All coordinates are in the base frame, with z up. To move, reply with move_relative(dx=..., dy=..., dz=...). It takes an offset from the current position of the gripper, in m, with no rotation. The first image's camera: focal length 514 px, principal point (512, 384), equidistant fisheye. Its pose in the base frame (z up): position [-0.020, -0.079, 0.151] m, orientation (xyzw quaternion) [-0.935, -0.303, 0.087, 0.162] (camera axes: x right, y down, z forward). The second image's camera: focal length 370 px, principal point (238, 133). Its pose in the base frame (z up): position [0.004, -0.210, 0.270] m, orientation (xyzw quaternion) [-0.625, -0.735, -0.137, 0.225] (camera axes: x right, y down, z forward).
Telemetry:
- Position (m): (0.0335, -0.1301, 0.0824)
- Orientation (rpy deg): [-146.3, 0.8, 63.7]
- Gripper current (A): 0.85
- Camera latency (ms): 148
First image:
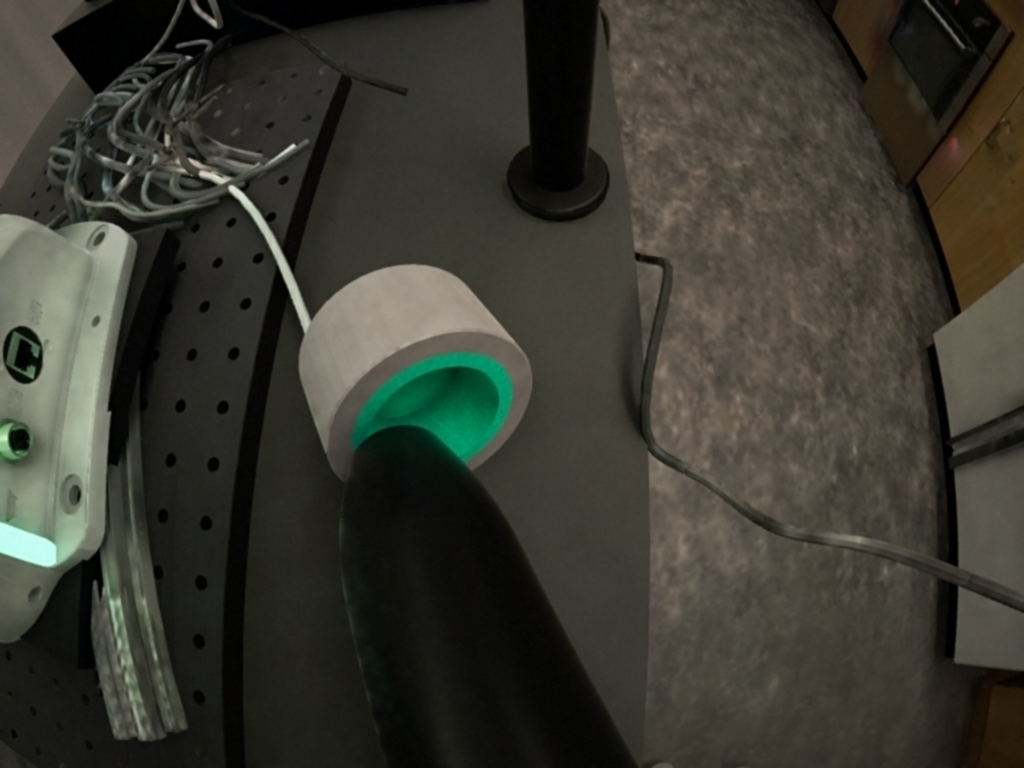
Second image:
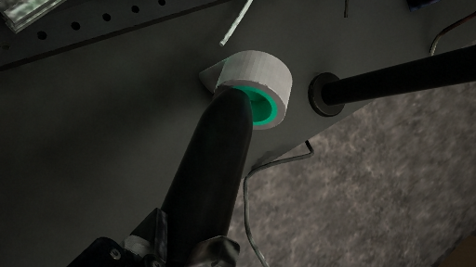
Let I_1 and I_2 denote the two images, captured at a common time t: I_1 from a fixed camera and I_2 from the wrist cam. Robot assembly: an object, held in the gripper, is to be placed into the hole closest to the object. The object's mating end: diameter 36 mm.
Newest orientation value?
[-146.3, 0.8, 63.7]
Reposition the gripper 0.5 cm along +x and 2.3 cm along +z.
move_relative(dx=0.0050, dy=0.0000, dz=0.0230)
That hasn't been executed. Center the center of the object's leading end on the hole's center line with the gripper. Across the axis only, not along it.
move_relative(dx=0.0050, dy=0.0124, dz=-0.0008)
